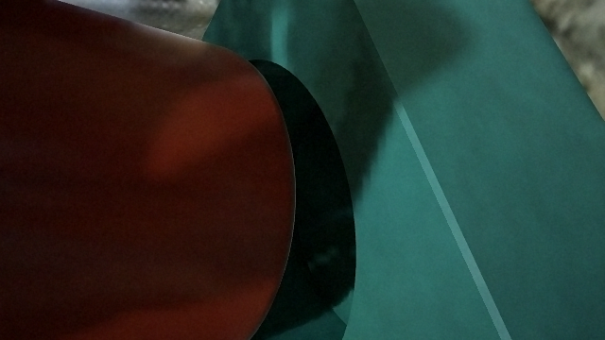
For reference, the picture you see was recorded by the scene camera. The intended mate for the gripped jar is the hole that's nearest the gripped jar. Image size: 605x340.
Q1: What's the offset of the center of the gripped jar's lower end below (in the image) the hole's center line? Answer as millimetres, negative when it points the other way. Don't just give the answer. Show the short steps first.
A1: Leading end at [203, 204], hole at [253, 222]
Gap along the axis ≈ 8.0 mm
Pushed straight in, it lands at [234, 201]
Its miss has a component of 23.2 px up in the image
Scale that way ≈ 4.28 px/mm
Offset = 23.2 / 4.28 = 5.4 mm
Answer: -5.4
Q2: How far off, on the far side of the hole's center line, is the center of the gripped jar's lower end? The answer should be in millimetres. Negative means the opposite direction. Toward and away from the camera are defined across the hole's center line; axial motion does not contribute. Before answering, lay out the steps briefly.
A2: Leading end at [203, 204], hole at [253, 222]
Gap along the axis ≈ 8.0 mm
Pushed straight in, it lands at [234, 201]
Its miss has a component of 17.3 px away from the camera
Scale that way ≈ 1.97 px/mm
Offset = 17.3 / 1.97 = 8.8 mm
Answer: 8.8
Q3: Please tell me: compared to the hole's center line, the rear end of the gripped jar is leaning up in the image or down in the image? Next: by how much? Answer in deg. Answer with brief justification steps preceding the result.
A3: Leading end at [203, 204]
30 mm back along its center line: [71, 197]
If it were straight, that would be at [65, 219]
The difference has a component of 20.3 px up in the image
At about 5.01 px/mm, that's 20.3 / 5.01 = 4.1 mm
Its rear end leans asin(4.1 / 30) = 8° that way, so its leading end points down in the image
Answer: Up, 8°
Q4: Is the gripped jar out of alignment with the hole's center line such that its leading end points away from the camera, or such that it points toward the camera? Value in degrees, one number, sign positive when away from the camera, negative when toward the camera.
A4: 9
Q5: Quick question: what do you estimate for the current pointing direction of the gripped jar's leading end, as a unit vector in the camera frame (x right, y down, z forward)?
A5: [0.74, 0.09, 0.66]
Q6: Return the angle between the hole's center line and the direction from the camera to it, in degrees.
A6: 62°
